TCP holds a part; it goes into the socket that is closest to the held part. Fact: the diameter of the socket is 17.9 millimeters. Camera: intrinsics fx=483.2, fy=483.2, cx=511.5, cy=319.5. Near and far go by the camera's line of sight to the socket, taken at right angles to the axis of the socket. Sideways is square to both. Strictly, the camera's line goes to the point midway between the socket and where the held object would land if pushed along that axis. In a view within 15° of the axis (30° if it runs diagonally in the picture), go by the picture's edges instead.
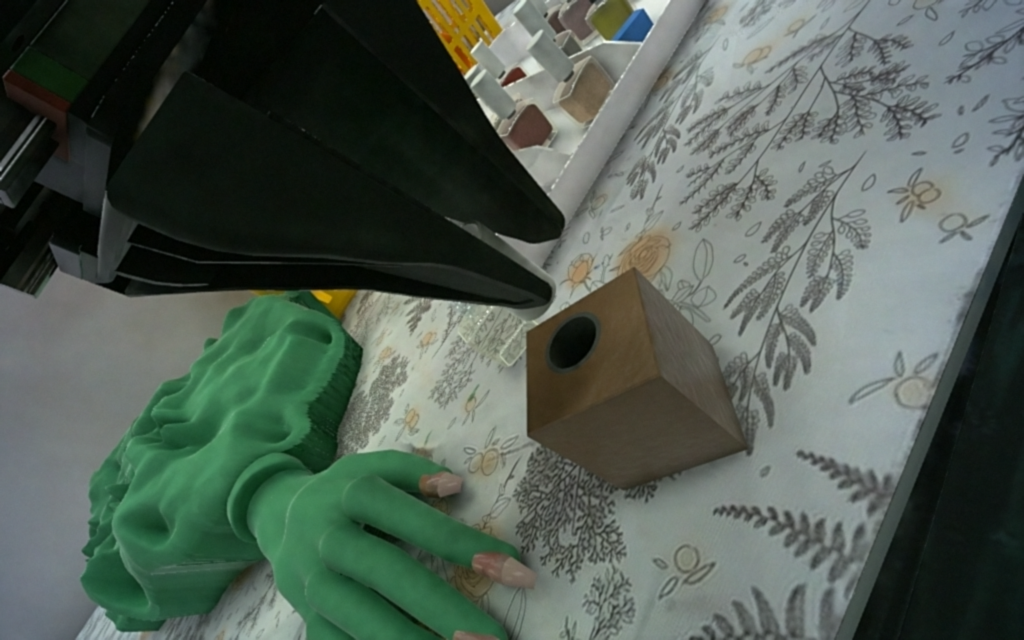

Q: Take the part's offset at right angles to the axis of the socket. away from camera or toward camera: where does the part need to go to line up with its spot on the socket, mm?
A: toward camera, 5.6 mm

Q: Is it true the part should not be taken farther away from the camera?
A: Yes

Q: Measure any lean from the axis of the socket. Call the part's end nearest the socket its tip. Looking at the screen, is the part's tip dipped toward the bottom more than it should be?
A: No

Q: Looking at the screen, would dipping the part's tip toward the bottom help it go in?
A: Yes

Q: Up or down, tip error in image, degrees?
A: Up 3°

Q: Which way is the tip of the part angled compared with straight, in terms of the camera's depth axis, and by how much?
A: Away from the camera, 6°

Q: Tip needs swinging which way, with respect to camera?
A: Toward the camera.

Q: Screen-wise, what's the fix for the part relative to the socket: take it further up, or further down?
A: Take it further down on the screen.

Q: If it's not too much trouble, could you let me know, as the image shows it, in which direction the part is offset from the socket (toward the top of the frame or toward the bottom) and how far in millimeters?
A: Toward the top of the frame, 3.8 mm
